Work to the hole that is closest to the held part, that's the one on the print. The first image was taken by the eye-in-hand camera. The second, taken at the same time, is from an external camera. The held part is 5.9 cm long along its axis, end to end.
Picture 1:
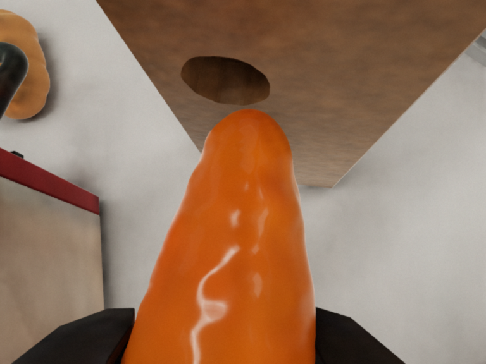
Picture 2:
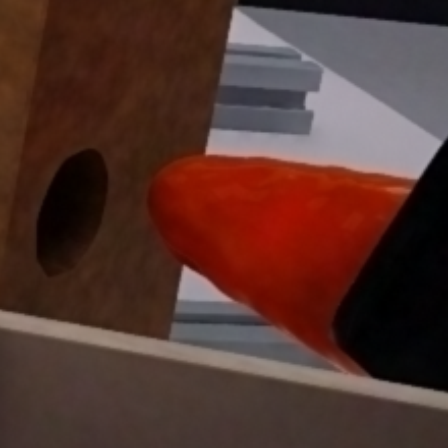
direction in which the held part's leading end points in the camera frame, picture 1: [0.12, -0.97, 0.19]
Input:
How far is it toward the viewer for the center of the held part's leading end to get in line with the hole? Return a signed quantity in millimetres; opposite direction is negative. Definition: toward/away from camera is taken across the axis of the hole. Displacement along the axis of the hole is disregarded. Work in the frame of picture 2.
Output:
+5.0
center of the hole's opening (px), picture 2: (72, 211)
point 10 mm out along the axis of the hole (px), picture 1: (219, 127)
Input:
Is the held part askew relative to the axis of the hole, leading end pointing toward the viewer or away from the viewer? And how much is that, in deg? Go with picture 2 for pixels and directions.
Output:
toward, 1°
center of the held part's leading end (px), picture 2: (153, 188)
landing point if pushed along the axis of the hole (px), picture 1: (258, 73)
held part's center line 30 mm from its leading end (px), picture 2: (345, 260)
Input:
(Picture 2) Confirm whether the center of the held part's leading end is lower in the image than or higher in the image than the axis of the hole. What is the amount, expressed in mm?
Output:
higher, 6.7 mm
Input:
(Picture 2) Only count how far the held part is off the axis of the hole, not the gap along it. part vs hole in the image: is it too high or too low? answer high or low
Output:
high
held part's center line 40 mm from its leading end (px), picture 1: (224, 341)
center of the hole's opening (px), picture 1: (226, 83)
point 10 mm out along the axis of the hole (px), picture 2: (134, 233)
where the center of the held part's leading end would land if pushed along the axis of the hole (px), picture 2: (103, 171)
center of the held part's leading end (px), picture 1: (253, 112)
